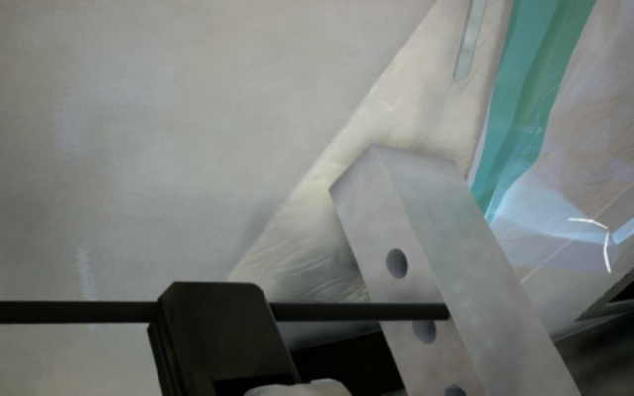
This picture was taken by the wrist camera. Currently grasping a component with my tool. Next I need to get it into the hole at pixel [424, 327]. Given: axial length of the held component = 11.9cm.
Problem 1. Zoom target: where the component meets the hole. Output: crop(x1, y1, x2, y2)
crop(350, 256, 490, 396)
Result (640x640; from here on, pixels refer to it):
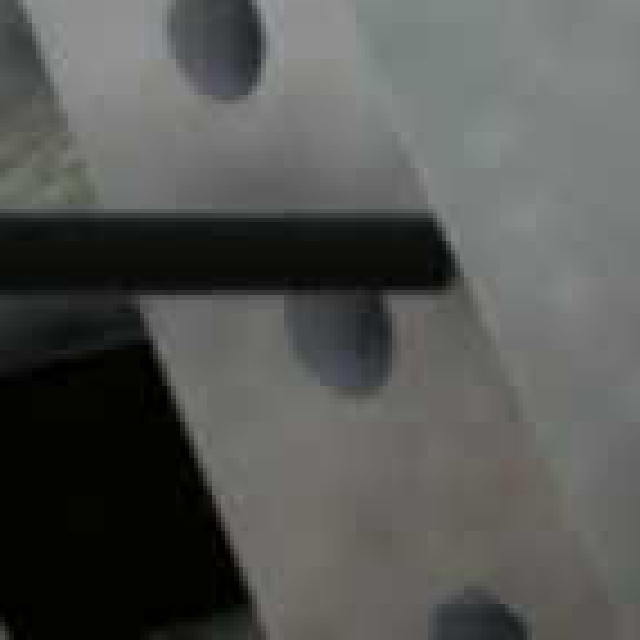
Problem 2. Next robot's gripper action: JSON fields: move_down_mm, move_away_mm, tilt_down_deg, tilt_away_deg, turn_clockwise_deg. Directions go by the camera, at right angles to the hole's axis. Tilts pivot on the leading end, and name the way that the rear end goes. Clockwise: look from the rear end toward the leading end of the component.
{"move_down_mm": 4.1, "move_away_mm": 7.2, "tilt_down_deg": 0, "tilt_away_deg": 1, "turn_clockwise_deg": 0}
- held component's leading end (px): (424, 253)
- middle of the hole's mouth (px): (339, 325)
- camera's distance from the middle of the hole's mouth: 17.7 cm
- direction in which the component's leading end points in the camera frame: [0.77, 0.12, 0.63]
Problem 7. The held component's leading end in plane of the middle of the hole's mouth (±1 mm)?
yes
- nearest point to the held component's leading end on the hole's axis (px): (336, 326)
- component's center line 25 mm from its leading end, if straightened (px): (124, 256)
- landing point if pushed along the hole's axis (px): (427, 253)
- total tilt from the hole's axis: 1°
